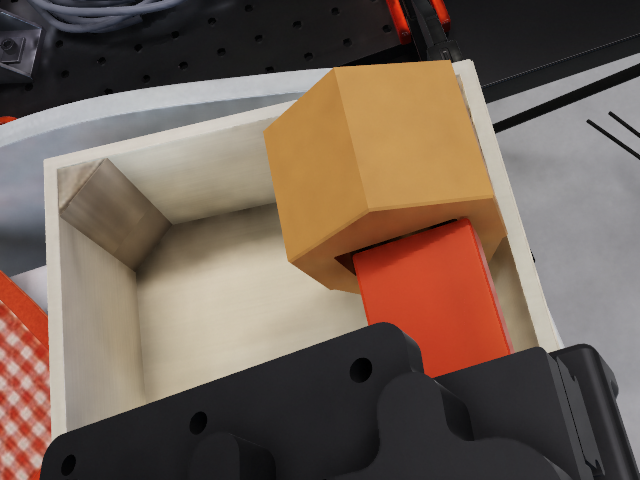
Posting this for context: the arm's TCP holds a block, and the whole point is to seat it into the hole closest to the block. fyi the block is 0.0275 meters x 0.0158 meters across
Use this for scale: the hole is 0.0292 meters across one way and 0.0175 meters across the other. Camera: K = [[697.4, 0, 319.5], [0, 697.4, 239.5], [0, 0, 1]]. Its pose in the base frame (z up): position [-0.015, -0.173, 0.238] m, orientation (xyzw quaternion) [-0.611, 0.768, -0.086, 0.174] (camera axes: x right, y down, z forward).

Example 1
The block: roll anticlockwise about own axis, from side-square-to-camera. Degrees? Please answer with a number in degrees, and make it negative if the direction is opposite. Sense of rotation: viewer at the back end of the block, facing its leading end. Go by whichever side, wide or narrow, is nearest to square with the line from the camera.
8.7
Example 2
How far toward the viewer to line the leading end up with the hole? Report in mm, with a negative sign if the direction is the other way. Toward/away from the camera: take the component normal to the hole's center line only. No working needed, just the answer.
-1.7
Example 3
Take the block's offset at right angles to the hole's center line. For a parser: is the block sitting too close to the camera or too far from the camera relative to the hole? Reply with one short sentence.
It is too close to the camera.
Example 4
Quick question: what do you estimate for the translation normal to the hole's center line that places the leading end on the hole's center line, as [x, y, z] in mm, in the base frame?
[0.0, 3.2, -1.8]
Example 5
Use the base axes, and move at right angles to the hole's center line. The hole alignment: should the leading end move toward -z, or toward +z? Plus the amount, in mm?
-z, 1.8 mm
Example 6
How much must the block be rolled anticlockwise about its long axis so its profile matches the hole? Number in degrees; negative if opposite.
-0.5
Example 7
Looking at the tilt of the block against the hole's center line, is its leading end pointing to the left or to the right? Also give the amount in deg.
Left, 0.2°
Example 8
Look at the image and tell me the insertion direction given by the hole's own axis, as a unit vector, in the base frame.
[1.00, 0.00, 0.00]
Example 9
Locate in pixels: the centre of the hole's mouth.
(402, 249)
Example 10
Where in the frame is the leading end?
(416, 245)
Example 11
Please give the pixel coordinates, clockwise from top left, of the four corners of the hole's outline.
(332, 257), (456, 217), (468, 241), (356, 276)
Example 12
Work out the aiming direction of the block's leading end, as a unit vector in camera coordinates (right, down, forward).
[-0.20, -0.91, 0.36]
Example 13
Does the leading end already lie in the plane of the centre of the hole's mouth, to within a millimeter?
Yes
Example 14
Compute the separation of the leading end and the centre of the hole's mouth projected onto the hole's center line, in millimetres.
0.6 mm
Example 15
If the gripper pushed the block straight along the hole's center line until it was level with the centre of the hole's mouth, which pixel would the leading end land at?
(415, 243)
